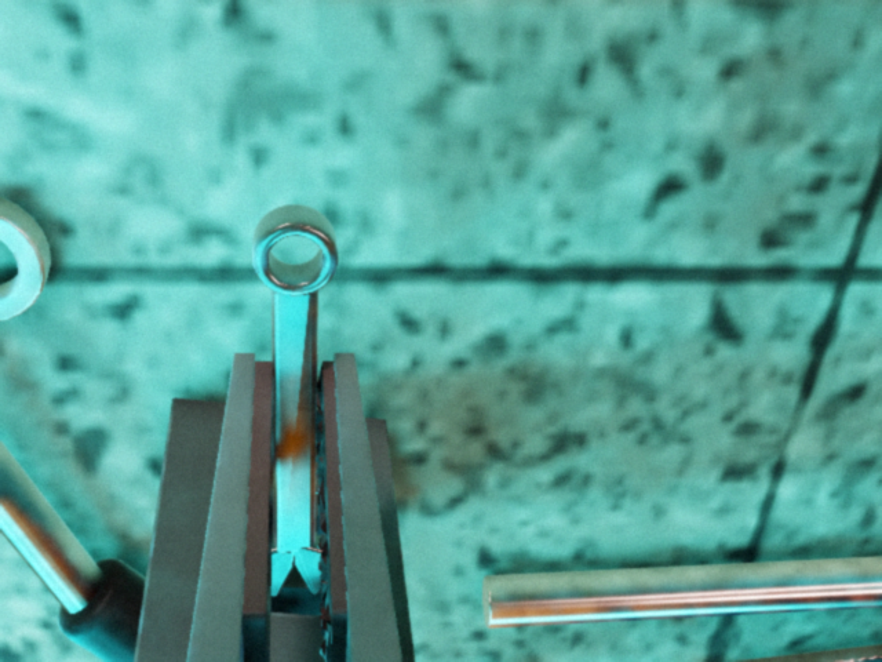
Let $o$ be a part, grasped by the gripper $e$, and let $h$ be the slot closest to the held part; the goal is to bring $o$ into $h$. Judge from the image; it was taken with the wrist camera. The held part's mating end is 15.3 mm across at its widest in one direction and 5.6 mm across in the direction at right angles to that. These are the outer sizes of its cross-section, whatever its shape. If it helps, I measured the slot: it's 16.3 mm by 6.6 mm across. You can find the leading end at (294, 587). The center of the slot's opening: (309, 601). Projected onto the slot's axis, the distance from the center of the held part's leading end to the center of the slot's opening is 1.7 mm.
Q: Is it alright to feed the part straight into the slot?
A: Not yet. Tilt the part's tail end 9 degrees to the right, pivoting on its leading end. Shift the part 3.4 mm to the right and 1.1 mm toward the viewer. Then guide it straight in.
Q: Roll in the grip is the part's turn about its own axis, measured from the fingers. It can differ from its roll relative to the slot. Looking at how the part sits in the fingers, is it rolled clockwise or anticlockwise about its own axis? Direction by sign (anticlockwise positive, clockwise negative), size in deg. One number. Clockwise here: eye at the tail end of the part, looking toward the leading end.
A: 1
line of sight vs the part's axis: 43 degrees
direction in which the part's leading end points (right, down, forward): [-0.08, 0.84, 0.54]
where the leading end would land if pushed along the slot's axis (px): (292, 593)
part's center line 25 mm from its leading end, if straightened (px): (315, 492)
